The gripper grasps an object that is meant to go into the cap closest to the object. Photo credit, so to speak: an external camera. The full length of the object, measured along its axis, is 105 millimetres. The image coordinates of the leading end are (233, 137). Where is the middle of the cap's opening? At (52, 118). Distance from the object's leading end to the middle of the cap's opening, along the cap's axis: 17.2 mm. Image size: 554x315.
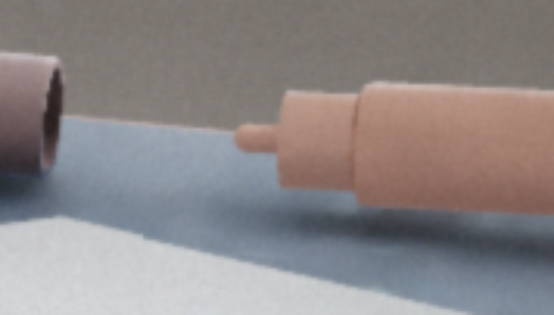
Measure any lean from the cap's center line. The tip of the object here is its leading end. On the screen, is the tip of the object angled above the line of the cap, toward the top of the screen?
No
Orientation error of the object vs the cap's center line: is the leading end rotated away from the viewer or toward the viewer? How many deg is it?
away, 4°
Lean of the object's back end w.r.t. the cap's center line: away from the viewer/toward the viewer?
toward
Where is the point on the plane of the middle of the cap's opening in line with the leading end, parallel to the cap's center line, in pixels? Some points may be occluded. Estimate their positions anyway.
(52, 119)
